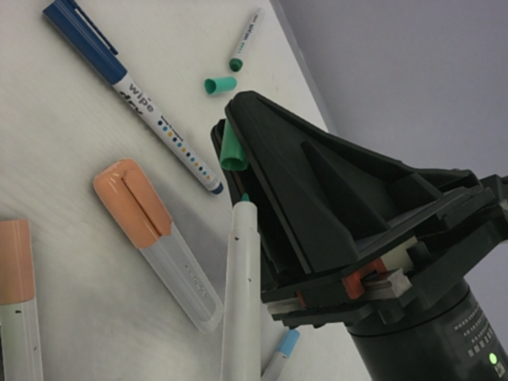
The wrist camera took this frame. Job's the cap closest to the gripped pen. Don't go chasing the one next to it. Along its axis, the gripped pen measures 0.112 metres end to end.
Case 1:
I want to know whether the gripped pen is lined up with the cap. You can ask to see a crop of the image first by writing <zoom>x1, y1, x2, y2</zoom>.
<zoom>160, 140, 350, 330</zoom>
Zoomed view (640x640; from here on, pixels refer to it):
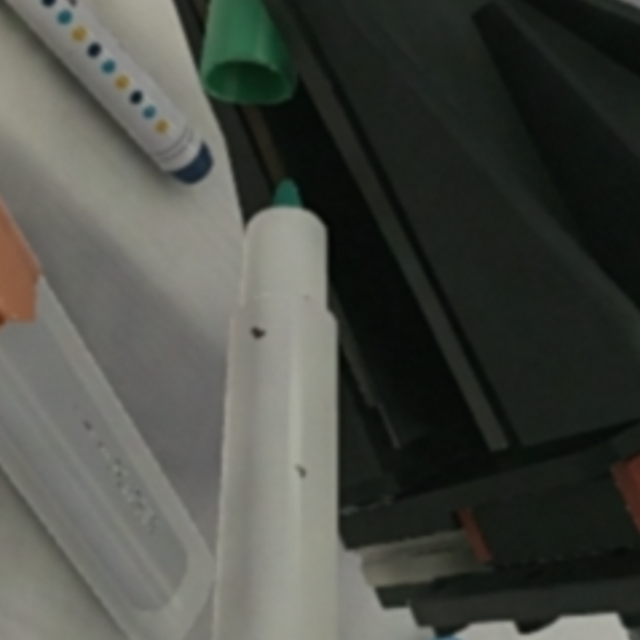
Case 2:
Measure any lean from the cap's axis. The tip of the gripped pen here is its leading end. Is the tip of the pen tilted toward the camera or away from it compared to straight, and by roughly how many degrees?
Away from the camera, 7°
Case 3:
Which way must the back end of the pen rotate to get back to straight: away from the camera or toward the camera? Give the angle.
Away from the camera, 7°
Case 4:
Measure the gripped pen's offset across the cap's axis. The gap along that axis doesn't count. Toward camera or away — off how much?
2 mm away from the camera.
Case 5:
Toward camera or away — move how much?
2 mm toward the camera.
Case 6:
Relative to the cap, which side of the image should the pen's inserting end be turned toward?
Right
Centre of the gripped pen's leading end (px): [287, 181]
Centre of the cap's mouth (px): [246, 82]
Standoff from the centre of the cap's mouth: 12 mm
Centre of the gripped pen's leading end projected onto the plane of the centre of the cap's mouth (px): [295, 94]
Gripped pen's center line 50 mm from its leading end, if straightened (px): [242, 623]
